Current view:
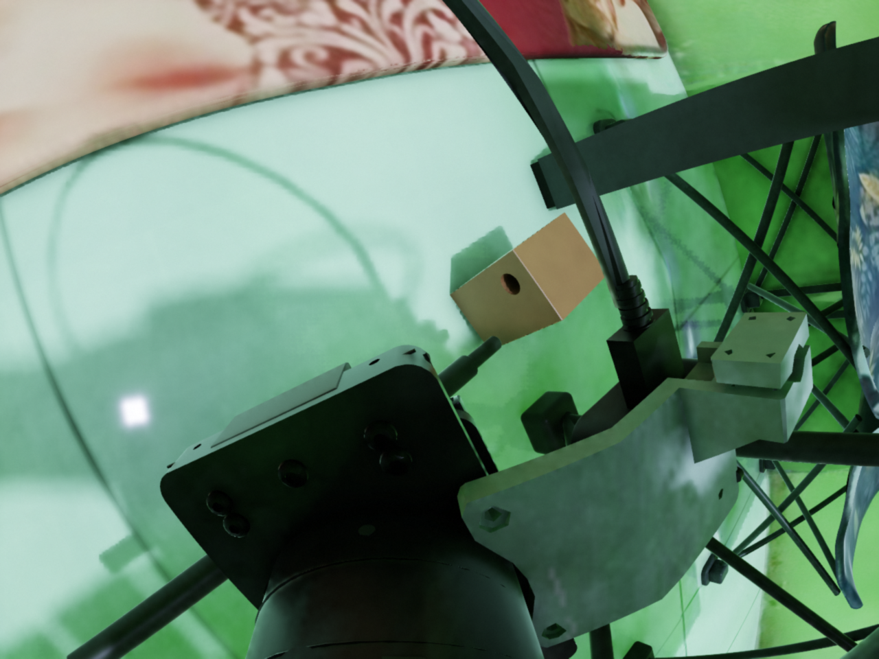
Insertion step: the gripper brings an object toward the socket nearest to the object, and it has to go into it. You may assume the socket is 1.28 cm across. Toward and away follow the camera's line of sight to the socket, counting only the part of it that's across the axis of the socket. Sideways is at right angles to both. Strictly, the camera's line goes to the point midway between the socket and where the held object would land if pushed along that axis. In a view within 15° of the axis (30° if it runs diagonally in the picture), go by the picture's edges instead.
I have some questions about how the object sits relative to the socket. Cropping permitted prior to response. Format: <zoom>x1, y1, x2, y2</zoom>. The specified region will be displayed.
<zoom>430, 220, 590, 380</zoom>
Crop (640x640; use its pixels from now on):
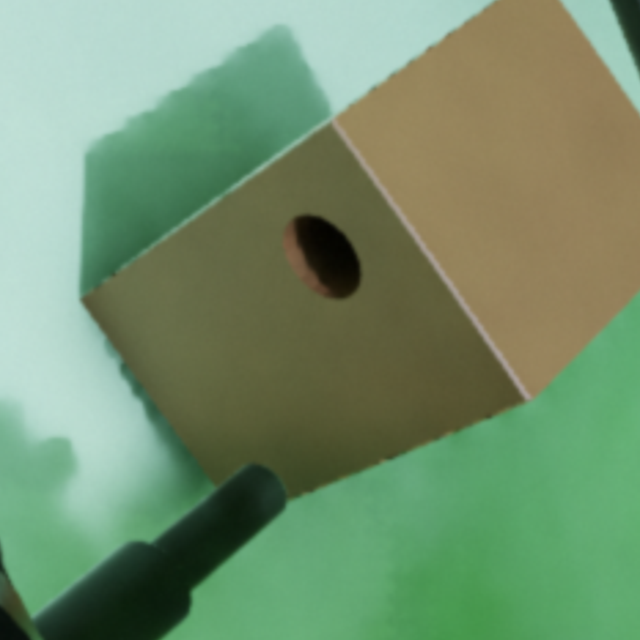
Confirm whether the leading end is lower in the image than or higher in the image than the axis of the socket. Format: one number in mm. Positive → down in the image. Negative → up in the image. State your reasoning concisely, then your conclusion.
Leading end at (265, 486), socket at (321, 257)
Gap along the axis ≈ 26.3 mm
Pushed straight in, it lands at (385, 379)
Its miss has a component of 134.4 px down in the image
Scale that way ≈ 7.45 px/mm
Offset = 134.4 / 7.45 = 18.0 mm
Answer: 18.0
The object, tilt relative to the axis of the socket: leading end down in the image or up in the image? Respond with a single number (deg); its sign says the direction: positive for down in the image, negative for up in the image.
1
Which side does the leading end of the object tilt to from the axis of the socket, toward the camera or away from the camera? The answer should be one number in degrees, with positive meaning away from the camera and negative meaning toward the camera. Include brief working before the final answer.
Leading end at (265, 486)
20 mm back along its center line: (169, 568)
If it were straight, that would be at (163, 577)
The difference has a component of 9.2 px toward the camera
At about 4.15 px/mm, that's 9.2 / 4.15 = 2.2 mm
Its tail end leans asin(2.2 / 20) = 6° that way, so its leading end points away from the camera
Answer: 6
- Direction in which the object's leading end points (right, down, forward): [0.66, -0.48, 0.58]
